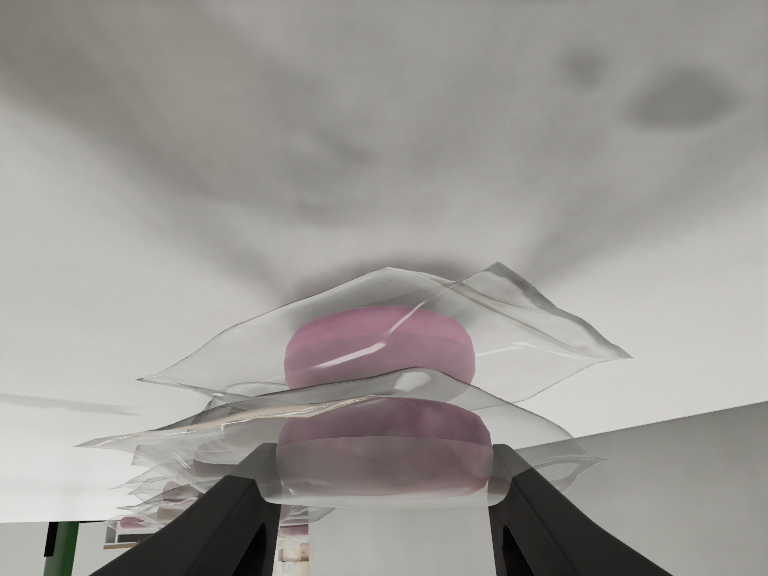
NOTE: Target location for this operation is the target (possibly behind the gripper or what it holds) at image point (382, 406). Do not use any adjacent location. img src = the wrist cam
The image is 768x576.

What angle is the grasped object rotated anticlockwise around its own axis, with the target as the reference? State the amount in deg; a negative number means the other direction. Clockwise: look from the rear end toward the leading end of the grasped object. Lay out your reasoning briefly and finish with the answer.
Across its leading end, its midline runs from (294, 420) to (501, 389)
Matched to the target, that would run from (297, 420) to (499, 388)
So it's rolled about 2° clockwise
=> -2
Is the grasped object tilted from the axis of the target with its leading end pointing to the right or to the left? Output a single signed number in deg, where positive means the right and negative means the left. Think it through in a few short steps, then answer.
Leading end at (385, 406)
10 mm back along its center line: (385, 457)
If it were straight, that would be at (388, 457)
The difference has a component of 2.7 px to the left
At about 5.14 px/mm, that's 2.7 / 5.14 = 0.5 mm
Its rear end leans asin(0.5 / 10) = 3° that way, so its leading end points to the right
=> 3
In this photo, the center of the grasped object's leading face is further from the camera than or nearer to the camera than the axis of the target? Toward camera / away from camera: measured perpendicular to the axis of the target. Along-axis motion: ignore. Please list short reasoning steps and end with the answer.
Leading end at (385, 406), target at (382, 406)
Gap along the axis ≈ 1.3 mm
Pushed straight on, it lands at (385, 400)
Its miss has a component of 6.8 px nearer to the camera
Scale that way ≈ 1.02 px/mm
Offset = 6.8 / 1.02 = 6.7 mm
=> Nearer
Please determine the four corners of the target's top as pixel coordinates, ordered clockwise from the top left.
(217, 410), (403, 361), (535, 403), (370, 434)
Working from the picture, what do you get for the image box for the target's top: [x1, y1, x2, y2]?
[217, 361, 535, 434]
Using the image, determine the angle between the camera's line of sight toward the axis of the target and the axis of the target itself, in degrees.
78°
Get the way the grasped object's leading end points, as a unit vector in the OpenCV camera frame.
[0.00, -0.92, 0.40]
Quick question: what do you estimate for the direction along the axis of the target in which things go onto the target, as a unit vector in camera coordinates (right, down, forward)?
[-0.05, -0.92, 0.40]
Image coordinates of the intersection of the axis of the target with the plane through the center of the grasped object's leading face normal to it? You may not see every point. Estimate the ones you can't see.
(382, 413)
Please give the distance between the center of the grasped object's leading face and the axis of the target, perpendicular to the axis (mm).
6.7 mm
